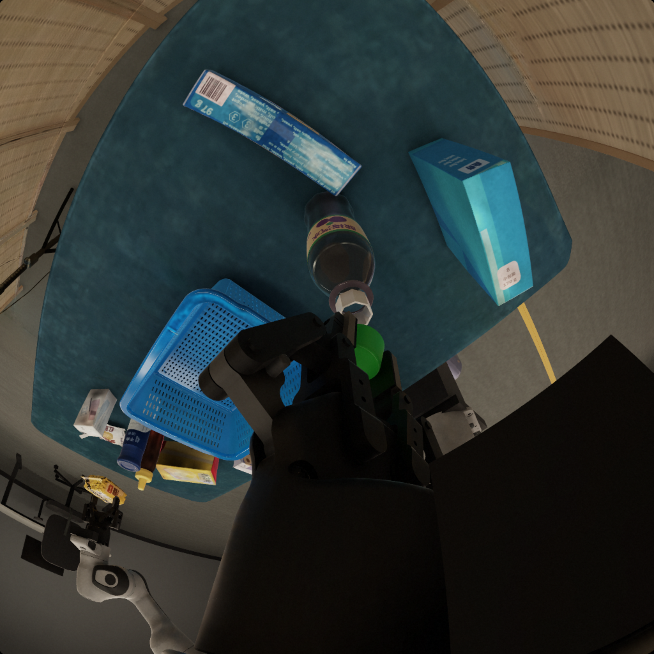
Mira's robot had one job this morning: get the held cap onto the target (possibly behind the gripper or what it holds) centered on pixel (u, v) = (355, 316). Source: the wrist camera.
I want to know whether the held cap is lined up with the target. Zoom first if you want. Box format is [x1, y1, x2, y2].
[280, 260, 390, 370]
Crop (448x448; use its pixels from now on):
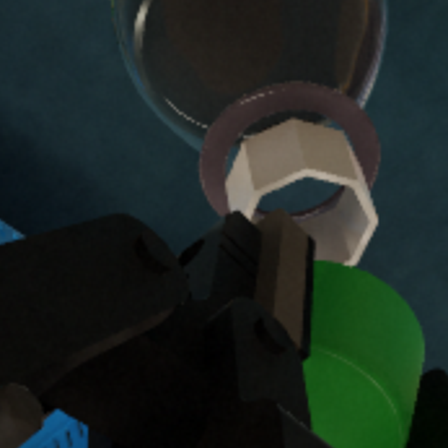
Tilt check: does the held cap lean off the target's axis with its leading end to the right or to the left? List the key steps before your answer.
Leading end at (325, 342)
10 mm back along its center line: (313, 384)
If it were straight, that would be at (336, 387)
The difference has a component of 21.7 px to the left
At about 6.76 px/mm, that's 21.7 / 6.76 = 3.2 mm
Its rear end leans asin(3.2 / 10) = 19° that way, so its leading end points to the right
So: Right
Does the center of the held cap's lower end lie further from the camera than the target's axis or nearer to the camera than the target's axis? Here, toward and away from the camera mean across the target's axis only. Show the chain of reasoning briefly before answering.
Leading end at (325, 342), target at (306, 228)
Gap along the axis ≈ 32.1 mm
Pushed straight on, it lands at (295, 218)
Its miss has a component of 12.9 px nearer to the camera
Scale that way ≈ 4.58 px/mm
Offset = 12.9 / 4.58 = 2.8 mm
So: Nearer
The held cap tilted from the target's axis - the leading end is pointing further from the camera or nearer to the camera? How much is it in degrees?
Further, 8°
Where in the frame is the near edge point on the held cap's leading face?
(309, 259)
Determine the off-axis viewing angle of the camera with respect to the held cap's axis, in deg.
40°
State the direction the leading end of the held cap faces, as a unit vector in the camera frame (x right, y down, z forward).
[0.26, -0.57, 0.78]
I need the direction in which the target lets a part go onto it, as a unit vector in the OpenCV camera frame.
[-0.08, -0.62, 0.78]
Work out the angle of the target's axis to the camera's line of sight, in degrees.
38°
